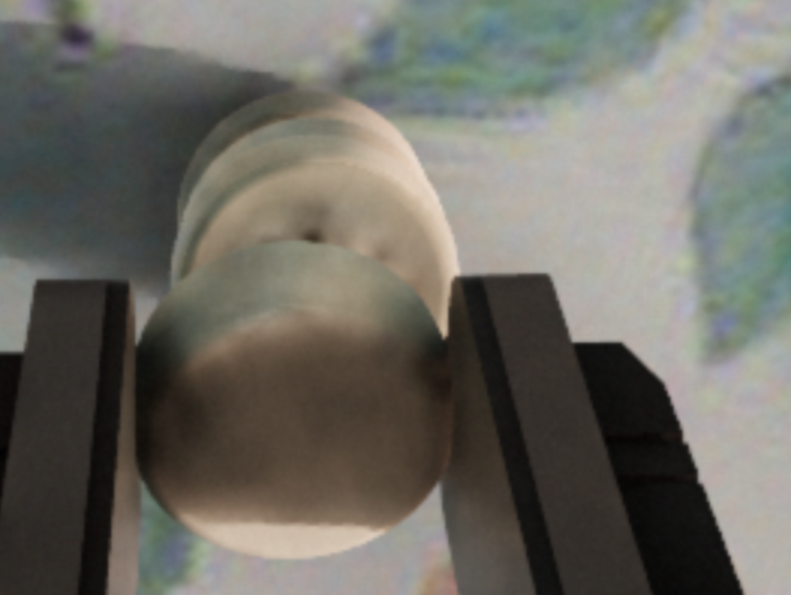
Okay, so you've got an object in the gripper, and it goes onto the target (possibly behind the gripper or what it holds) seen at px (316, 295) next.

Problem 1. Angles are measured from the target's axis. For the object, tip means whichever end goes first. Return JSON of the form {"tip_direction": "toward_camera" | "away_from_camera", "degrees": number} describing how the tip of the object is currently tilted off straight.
{"tip_direction": "toward_camera", "degrees": 19}

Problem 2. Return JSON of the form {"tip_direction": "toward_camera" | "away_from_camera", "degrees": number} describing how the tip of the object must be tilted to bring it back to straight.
{"tip_direction": "away_from_camera", "degrees": 19}

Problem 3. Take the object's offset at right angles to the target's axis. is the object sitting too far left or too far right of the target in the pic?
too far left

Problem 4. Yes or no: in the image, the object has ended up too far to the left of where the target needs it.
Yes

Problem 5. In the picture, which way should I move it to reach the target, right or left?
right

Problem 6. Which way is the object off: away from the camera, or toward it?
away

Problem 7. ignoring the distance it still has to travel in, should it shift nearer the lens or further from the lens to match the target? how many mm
nearer the lens, 2.0 mm

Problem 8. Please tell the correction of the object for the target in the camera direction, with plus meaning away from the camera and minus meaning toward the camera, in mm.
-2.0 mm
